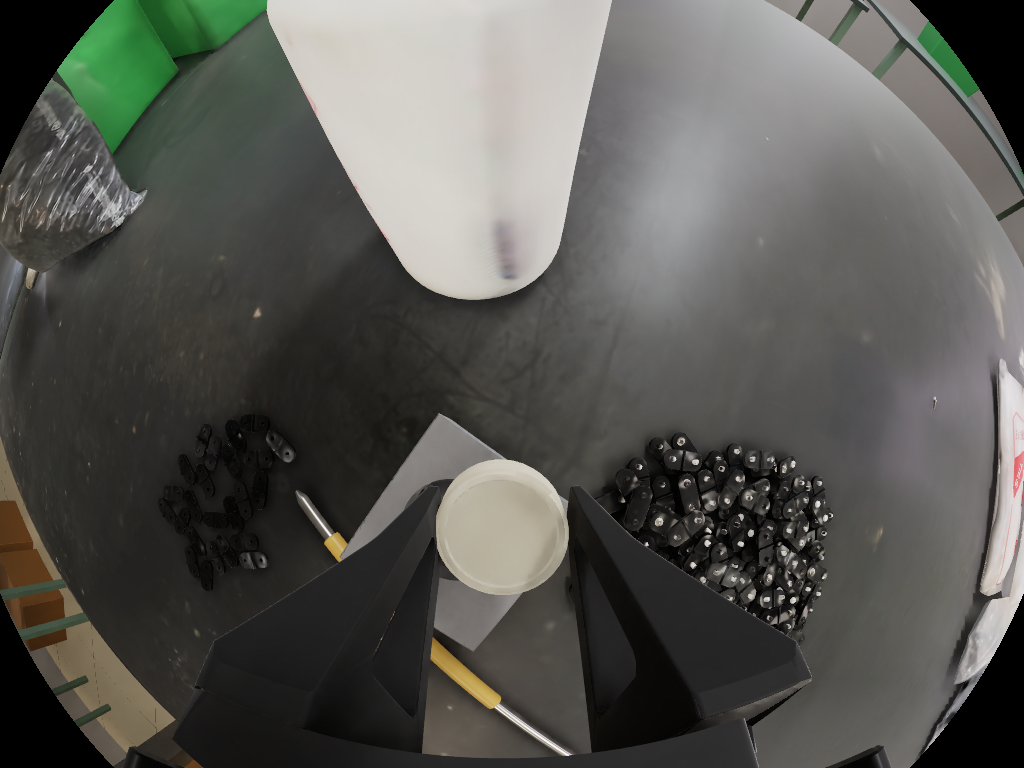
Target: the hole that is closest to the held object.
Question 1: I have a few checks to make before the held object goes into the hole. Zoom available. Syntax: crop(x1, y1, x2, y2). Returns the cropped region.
crop(330, 290, 720, 680)
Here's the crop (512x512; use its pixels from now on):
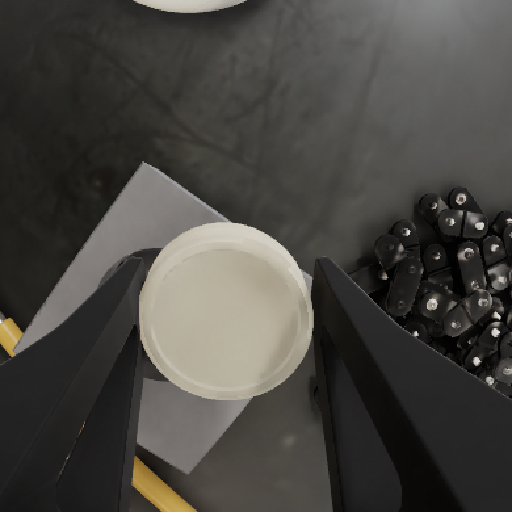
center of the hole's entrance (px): (162, 316)
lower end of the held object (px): (226, 298)
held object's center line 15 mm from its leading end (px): (225, 312)
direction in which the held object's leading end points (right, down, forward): [-0.01, 0.15, 0.99]
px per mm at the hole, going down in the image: 3.1

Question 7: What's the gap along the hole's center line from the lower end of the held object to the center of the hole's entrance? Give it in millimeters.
Can't tell exactly from nearly end-on: about 23 to 40 mm. A side view would settle it.
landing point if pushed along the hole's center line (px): (227, 283)

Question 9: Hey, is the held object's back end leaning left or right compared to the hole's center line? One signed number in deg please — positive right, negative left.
0.0

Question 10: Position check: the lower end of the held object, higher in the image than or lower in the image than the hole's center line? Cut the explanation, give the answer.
higher

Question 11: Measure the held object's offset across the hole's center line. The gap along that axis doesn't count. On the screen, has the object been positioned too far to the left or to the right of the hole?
It has been positioned too far to the right.

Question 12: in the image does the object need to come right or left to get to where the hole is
left
